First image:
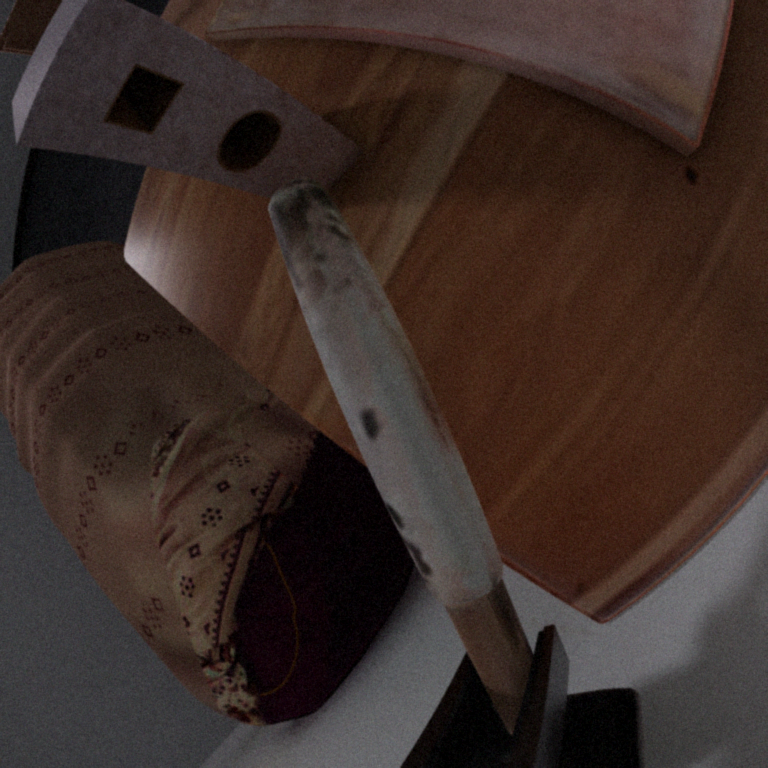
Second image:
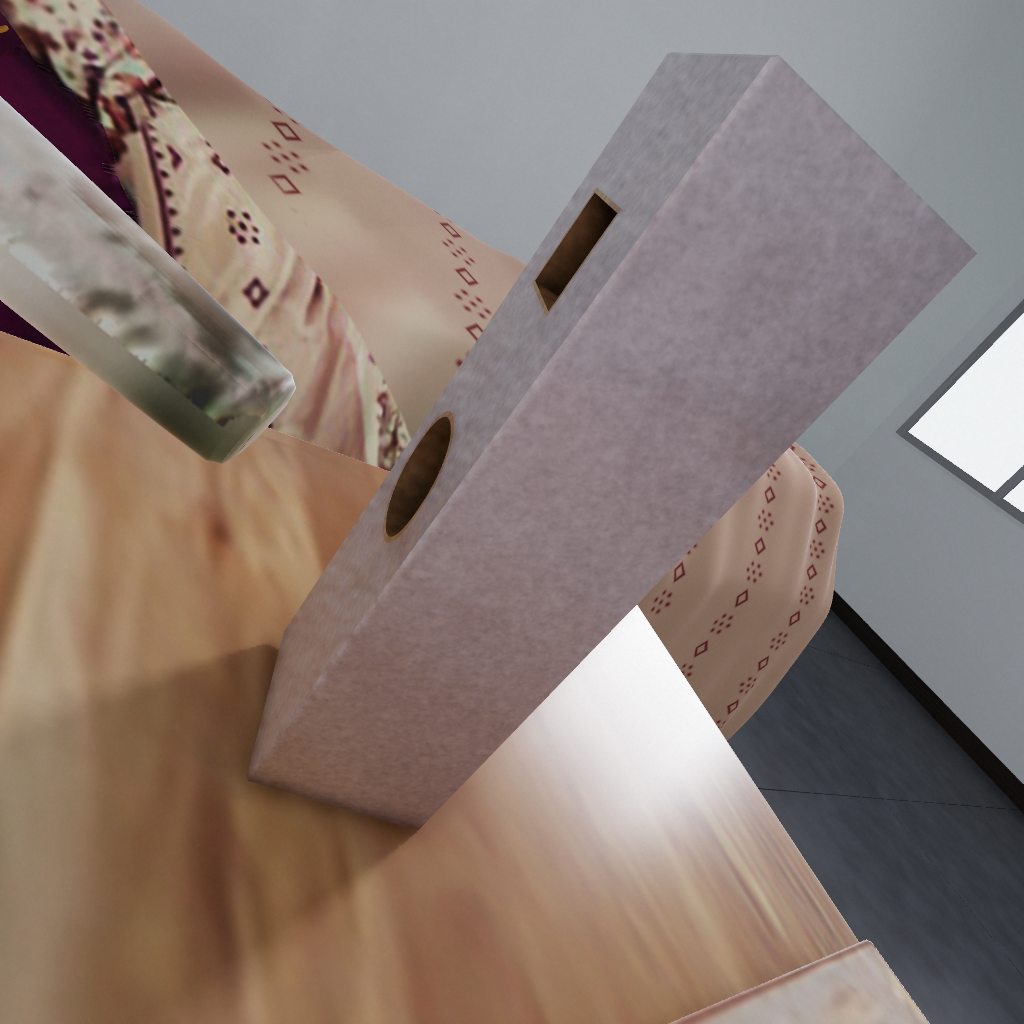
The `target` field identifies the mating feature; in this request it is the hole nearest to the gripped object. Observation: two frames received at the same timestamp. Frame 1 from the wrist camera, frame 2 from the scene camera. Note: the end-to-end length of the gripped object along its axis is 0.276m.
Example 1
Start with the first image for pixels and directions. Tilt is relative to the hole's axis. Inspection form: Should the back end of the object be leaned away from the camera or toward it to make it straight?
The back end should be leaned 7° away from the camera.
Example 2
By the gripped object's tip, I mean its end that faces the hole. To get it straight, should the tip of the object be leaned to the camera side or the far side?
Lean it 7° to the camera side.
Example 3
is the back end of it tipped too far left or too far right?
left
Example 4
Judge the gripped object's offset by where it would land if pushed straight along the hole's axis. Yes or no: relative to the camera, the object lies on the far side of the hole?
Yes
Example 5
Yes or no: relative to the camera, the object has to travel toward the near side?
Yes
